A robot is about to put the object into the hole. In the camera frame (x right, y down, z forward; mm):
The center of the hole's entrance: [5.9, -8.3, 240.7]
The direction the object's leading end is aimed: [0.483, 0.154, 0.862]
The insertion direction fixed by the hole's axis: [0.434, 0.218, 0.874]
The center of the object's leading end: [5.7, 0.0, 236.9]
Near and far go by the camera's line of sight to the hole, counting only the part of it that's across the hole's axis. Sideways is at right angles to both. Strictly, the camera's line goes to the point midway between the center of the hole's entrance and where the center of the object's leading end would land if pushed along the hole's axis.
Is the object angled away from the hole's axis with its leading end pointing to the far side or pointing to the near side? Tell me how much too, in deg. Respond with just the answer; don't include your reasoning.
1 deg to the near side

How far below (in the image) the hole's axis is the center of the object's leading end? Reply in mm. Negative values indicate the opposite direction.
+7.2

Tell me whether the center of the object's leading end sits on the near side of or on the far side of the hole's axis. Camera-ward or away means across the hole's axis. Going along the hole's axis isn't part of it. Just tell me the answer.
near side

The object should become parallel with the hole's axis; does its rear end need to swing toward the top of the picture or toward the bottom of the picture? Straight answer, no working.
up
